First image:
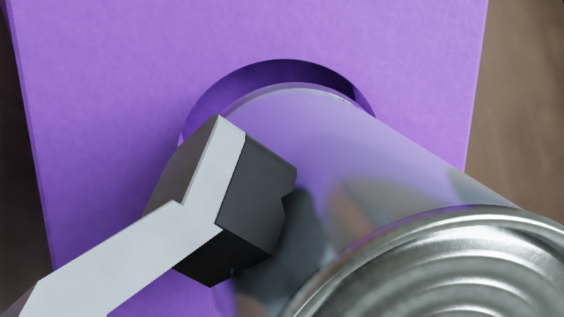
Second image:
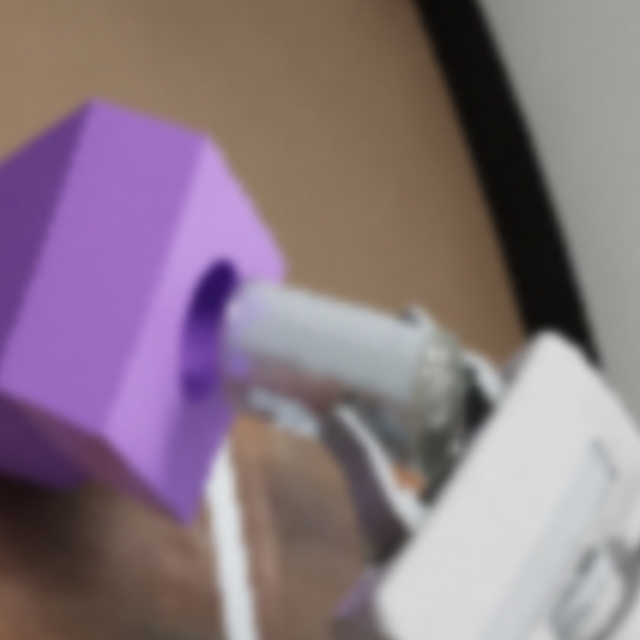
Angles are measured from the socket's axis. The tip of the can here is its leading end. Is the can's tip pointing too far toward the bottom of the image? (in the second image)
Yes

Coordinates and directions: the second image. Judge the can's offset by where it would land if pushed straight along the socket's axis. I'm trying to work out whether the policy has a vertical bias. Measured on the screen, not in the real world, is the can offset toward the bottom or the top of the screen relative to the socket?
Top

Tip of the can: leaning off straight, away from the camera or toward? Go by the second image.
Away

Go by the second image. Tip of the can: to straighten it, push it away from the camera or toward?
Toward

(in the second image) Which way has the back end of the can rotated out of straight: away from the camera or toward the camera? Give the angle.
Toward the camera, 6°
